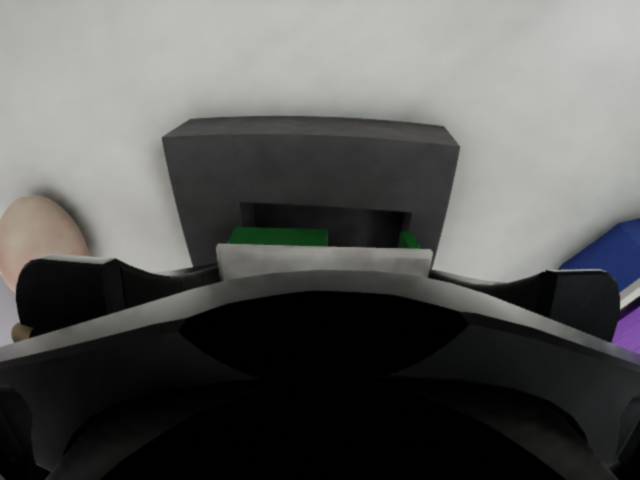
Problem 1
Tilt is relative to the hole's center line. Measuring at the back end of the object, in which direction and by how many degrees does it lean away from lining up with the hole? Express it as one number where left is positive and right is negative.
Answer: -5°
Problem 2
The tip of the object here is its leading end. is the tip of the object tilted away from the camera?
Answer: yes
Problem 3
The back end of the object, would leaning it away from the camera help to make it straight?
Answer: Yes
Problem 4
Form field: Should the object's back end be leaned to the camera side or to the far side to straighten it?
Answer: The back end should be leaned 11° to the far side.
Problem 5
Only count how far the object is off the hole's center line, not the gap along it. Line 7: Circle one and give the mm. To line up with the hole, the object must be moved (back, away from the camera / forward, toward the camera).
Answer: Forward, toward the camera, 3.7 mm
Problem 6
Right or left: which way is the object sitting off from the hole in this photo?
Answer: right
